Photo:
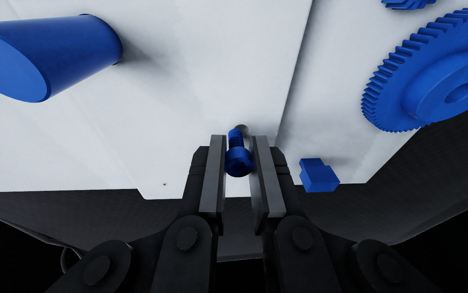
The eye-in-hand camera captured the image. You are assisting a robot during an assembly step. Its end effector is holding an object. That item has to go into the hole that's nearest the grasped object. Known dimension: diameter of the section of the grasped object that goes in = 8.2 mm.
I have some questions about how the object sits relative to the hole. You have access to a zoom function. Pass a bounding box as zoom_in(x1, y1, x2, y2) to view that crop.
zoom_in(170, 90, 270, 190)
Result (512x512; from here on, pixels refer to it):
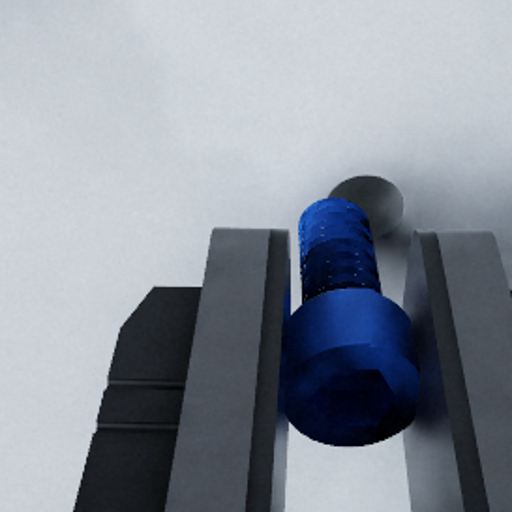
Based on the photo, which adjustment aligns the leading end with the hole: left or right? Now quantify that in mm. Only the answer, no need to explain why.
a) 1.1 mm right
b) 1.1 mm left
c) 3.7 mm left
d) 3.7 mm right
d
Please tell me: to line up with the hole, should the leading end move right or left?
Right
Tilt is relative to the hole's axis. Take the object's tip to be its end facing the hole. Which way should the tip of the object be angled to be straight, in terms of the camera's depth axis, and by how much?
Toward the camera, 5.0°
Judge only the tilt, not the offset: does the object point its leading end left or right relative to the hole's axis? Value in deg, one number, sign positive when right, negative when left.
-1.2
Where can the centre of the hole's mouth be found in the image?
[364, 209]
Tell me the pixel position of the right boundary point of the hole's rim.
[403, 204]
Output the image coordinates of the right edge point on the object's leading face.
[369, 222]
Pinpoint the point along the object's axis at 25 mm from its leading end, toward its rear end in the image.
[350, 374]
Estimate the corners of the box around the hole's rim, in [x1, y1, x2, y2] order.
[326, 176, 403, 239]
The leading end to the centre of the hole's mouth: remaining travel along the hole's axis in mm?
1.7 mm
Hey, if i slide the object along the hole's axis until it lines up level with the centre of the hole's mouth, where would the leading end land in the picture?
[333, 217]
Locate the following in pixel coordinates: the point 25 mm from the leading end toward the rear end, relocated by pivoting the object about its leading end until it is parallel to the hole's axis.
[347, 391]
